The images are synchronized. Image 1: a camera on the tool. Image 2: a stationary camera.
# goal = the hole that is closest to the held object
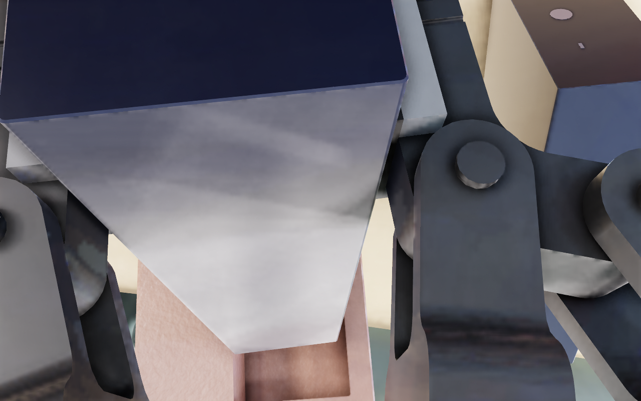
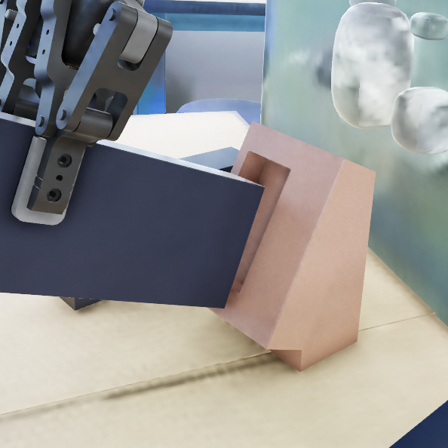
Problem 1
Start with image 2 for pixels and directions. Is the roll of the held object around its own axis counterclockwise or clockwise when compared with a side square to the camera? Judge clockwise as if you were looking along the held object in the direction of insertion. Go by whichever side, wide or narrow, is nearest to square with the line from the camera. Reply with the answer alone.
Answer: clockwise

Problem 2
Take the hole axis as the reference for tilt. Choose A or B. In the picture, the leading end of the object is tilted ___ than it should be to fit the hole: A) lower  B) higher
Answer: B

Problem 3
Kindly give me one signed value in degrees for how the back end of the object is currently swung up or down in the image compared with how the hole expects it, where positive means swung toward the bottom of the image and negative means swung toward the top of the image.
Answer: +2°

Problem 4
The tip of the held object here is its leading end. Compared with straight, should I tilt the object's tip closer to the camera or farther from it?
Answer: Farther from the camera.

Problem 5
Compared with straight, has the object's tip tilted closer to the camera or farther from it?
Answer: Closer to the camera.
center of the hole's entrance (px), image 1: [285, 280]
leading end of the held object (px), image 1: [274, 238]
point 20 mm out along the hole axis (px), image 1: [277, 268]
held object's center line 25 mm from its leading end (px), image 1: [270, 213]
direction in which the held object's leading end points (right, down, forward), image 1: [-0.01, 0.37, 0.93]
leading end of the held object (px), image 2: [228, 239]
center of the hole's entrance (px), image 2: [244, 219]
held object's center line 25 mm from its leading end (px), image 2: [195, 233]
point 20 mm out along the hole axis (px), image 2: [221, 214]
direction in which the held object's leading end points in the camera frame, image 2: [0.62, 0.22, 0.75]
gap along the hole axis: 8 mm
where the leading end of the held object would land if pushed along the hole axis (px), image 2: [237, 241]
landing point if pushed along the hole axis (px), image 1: [278, 244]
